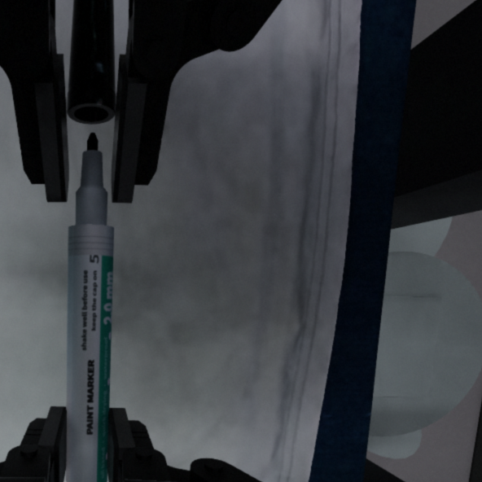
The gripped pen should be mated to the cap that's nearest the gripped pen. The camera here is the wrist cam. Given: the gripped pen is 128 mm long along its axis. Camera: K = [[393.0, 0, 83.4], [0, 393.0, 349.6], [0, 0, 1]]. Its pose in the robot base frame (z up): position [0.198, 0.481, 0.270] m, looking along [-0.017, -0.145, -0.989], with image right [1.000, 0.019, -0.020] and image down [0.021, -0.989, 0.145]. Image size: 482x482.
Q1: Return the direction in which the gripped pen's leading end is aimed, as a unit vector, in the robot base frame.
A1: [0.00, 1.00, 0.00]
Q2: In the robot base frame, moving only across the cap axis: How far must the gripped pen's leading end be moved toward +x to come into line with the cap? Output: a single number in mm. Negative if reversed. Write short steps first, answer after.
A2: Move to the right ≈ -0.7 mm, along [1.00, 0.00, -0.01]
Move away from the viewer ≈ -1.7 mm, along [-0.01, 0.00, -1.00]
x: -0.7 × 1.0 + -1.7 × -0.01 = -0.7 mm
Final answer: -0.7
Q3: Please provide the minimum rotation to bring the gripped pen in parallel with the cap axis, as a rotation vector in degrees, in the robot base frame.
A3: [0, 0, 0]
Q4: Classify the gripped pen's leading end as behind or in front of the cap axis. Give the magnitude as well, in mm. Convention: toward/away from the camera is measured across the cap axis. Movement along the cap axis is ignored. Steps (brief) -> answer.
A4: Leading end at (92, 133), cap at (91, 114)
Gap along the axis ≈ 5.3 mm
Pushed straight in, it lands at (93, 116)
Its miss has a component of 2.3 px away from the viewer
Scale that way ≈ 1.32 px/mm
Offset = 2.3 / 1.32 = 1.7 mm
Final answer: Behind, 1.7 mm
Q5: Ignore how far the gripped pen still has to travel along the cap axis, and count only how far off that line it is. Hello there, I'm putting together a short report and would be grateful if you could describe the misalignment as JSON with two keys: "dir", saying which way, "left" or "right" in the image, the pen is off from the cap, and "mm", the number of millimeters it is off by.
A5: {"dir": "right", "mm": 0.7}
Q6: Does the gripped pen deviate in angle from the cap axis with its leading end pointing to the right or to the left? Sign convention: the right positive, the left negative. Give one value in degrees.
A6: 0
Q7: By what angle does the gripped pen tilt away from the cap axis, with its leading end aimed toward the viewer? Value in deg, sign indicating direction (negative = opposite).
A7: 0
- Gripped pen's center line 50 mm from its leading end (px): (90, 280)
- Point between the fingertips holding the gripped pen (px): (87, 437)
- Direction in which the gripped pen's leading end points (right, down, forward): [0.02, -0.99, -0.15]
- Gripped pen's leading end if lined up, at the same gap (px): (90, 131)
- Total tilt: 0 degrees
